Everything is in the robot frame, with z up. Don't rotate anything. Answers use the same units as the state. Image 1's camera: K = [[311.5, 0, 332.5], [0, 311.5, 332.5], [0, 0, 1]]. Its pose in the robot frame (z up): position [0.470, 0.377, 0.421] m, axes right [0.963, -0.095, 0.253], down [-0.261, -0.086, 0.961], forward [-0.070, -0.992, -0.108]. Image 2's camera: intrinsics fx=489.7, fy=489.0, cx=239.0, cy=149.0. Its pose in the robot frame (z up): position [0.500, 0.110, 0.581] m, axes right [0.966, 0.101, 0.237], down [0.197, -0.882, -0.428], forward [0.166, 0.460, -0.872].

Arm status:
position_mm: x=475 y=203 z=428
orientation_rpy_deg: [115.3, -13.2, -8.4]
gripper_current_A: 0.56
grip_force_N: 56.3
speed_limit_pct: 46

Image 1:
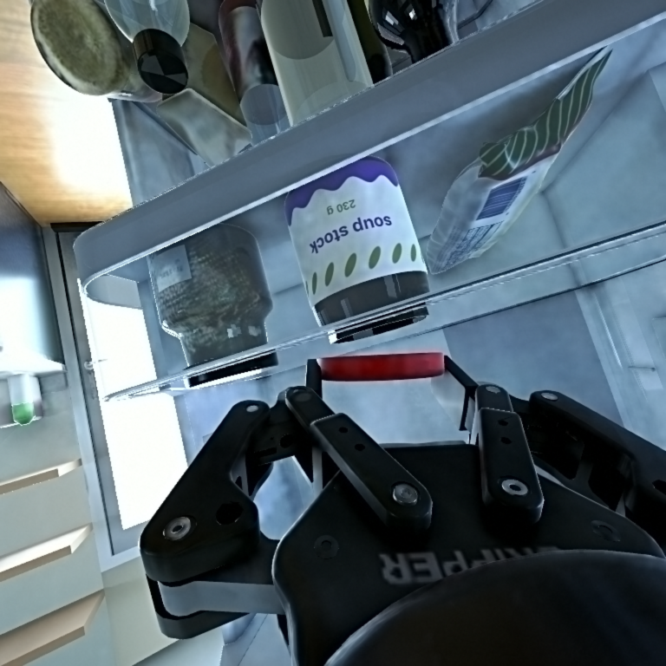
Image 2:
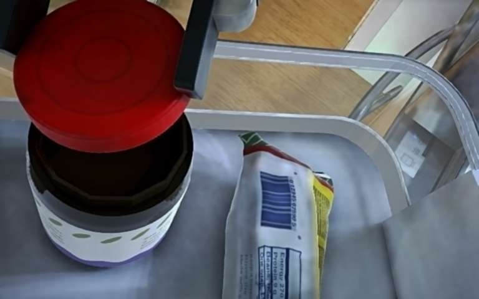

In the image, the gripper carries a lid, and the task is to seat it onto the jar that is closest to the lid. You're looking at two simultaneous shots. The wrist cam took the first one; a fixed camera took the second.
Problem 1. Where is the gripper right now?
x=475 y=203 z=428
